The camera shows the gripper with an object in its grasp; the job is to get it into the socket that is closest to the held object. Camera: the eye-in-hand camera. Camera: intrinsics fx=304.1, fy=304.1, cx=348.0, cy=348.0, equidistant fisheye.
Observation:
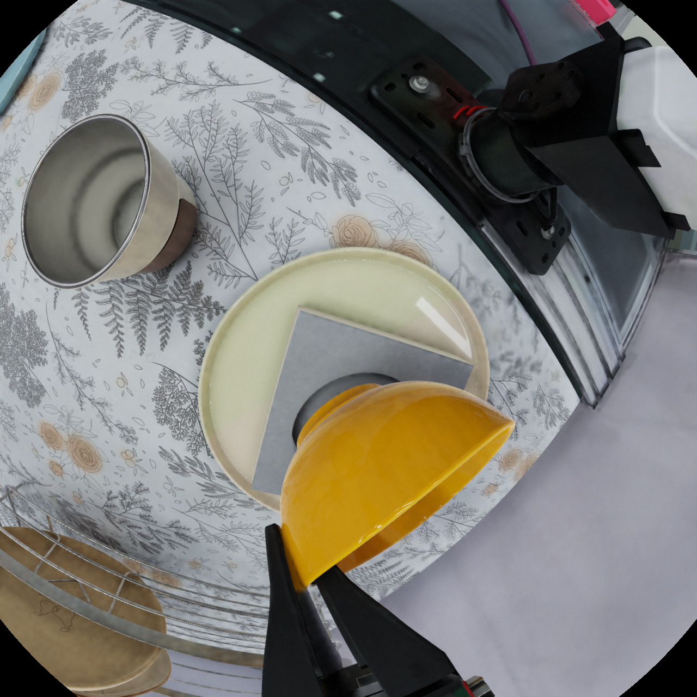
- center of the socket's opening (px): (360, 437)
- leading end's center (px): (344, 423)
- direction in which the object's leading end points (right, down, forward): [-0.55, -0.58, 0.60]
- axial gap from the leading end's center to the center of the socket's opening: 26.9 mm
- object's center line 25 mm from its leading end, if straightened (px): (355, 451)
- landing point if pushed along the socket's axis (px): (336, 401)
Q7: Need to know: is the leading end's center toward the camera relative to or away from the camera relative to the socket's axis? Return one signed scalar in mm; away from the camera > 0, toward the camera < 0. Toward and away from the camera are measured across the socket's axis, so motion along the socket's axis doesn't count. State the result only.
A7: -29.2
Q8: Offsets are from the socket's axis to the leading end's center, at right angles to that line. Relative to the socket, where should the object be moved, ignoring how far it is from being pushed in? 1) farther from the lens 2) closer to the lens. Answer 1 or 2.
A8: 1
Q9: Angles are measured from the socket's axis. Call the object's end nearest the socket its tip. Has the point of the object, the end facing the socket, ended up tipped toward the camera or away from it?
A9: Toward the camera
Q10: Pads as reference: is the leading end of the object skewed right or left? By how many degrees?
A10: left, 11 degrees
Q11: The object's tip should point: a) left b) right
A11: b
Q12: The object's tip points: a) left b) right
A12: a
